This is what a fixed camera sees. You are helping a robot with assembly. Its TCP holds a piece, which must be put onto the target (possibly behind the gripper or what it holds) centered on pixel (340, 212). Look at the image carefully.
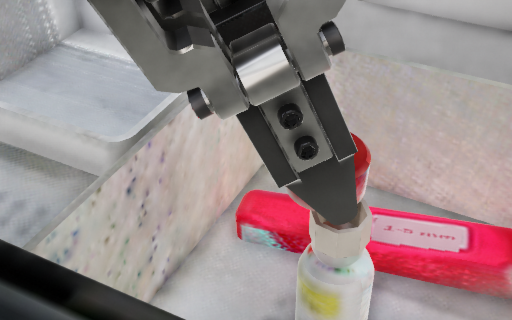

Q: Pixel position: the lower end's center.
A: [324, 184]

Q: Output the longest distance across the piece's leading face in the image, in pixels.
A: 81 px

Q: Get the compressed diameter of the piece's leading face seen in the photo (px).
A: 56 px

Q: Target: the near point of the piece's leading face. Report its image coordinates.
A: [322, 214]

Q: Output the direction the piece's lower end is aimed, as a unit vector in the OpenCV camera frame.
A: [0.00, 0.74, 0.68]

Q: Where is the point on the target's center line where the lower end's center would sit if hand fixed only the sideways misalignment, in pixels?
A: [342, 193]

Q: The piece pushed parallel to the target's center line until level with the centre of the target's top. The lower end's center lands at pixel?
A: [323, 203]

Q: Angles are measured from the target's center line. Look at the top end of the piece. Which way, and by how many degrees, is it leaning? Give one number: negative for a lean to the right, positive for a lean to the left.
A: -2°

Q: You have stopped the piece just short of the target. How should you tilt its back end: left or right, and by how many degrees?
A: Left, 2°

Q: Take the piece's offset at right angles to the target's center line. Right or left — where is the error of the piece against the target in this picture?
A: Left

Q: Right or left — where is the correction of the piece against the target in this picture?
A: Right

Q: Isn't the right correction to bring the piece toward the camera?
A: Yes

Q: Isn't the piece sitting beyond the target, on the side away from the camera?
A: Yes

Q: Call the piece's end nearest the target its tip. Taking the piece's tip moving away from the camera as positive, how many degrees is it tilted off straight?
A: 4°

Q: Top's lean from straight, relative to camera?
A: 4° toward the camera.
